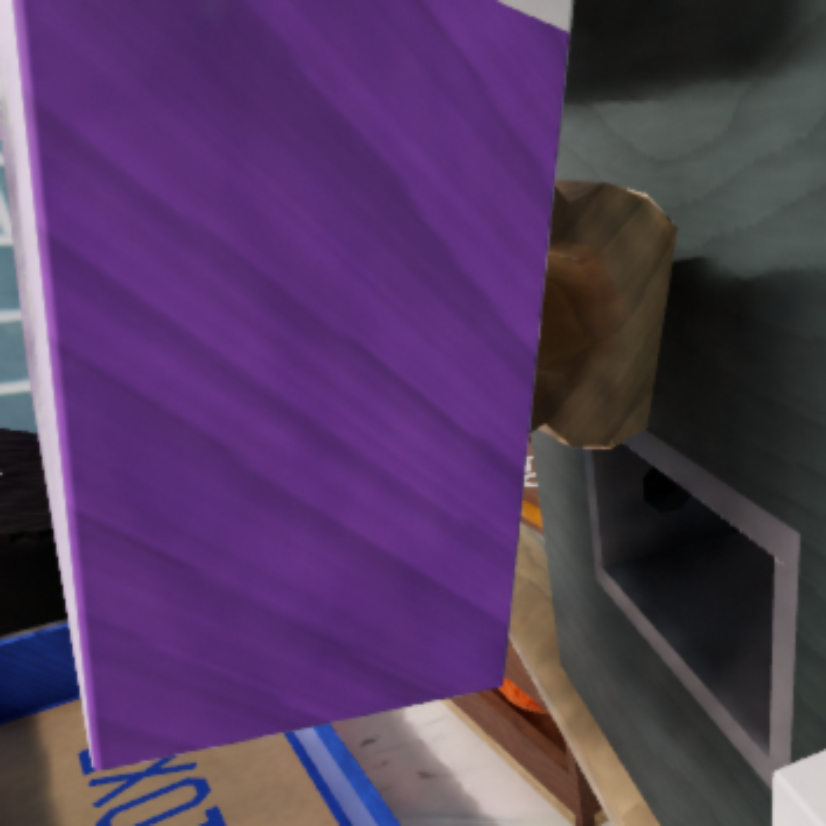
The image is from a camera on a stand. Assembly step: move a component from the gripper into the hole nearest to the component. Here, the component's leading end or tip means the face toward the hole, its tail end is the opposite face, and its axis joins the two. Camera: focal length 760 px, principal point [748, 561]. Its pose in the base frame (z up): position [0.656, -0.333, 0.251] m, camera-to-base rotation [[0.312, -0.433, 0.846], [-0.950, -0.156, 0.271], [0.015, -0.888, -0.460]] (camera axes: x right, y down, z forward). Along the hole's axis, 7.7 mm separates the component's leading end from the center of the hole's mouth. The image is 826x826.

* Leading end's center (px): [548, 297]
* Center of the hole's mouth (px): [666, 563]
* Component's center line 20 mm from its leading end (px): [307, 258]
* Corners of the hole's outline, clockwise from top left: [590, 421], [770, 558], [767, 751], [604, 566]
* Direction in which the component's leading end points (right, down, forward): [0.73, -0.09, 0.68]
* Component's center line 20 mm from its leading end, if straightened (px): [307, 316]
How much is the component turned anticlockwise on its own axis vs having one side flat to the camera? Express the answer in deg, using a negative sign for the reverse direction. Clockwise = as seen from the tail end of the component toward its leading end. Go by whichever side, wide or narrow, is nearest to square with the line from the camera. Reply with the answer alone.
-3.5
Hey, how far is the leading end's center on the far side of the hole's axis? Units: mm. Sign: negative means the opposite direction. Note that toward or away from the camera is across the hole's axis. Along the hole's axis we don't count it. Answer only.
-2.8
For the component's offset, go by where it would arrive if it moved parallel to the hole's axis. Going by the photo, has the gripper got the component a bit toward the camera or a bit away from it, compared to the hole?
A bit toward the camera, 2.8 mm.
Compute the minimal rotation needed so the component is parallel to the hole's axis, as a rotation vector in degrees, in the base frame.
[-9, -10, -11]
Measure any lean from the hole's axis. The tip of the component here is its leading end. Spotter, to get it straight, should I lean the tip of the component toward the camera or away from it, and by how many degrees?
Toward the camera, 15.0°
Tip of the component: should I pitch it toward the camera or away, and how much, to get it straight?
Toward, 15.0°
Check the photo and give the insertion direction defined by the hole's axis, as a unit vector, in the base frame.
[0.75, -0.66, 0.01]
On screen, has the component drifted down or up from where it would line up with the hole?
Up
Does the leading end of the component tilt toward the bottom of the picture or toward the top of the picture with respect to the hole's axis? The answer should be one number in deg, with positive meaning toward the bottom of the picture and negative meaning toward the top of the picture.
9.3
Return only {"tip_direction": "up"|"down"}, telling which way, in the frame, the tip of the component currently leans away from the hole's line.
{"tip_direction": "down"}
